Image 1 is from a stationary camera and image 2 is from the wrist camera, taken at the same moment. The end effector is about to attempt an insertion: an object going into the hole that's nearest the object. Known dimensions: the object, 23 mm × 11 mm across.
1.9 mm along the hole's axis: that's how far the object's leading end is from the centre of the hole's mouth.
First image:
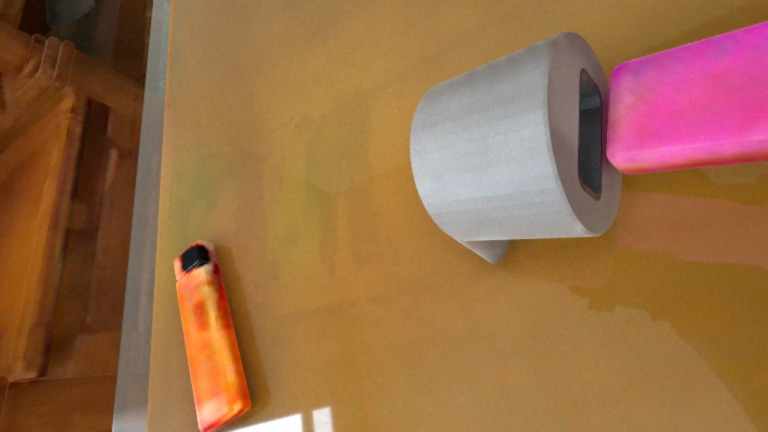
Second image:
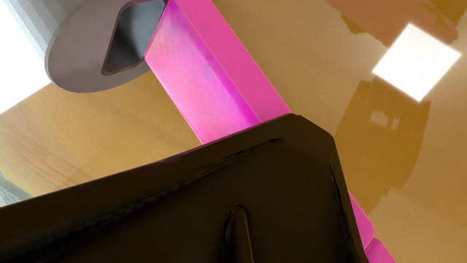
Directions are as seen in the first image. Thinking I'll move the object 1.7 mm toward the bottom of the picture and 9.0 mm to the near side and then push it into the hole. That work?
Not yet. Swing the object's back end 2° toward the top of the picture, pivoting on its leading end. Then make that move, and push it straight in.
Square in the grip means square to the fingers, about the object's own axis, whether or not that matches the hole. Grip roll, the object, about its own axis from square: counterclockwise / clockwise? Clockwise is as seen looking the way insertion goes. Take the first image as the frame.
counterclockwise
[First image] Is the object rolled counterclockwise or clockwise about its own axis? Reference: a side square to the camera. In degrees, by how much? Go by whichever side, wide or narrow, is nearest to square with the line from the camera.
clockwise, 27°
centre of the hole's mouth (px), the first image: (590, 134)
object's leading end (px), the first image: (612, 121)
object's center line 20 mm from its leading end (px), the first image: (738, 97)
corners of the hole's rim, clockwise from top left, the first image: (581, 69), (601, 96), (600, 198), (578, 179)
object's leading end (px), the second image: (168, 22)
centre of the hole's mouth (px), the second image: (133, 38)
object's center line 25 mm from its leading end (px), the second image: (228, 106)
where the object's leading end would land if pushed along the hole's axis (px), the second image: (164, 16)
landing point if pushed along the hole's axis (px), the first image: (603, 123)
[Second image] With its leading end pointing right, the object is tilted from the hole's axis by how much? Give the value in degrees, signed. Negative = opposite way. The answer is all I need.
1
